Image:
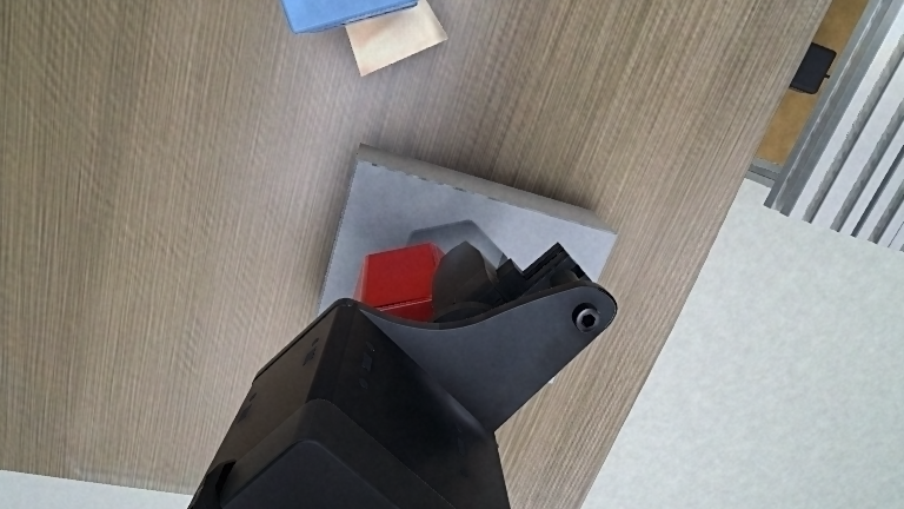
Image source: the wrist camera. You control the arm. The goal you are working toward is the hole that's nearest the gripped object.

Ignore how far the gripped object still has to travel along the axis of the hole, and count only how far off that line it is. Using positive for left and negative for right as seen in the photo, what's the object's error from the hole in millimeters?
+15.7 mm
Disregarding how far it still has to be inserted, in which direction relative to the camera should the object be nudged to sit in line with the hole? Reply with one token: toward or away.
away
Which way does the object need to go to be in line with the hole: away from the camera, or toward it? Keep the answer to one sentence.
It needs to go away from the camera.
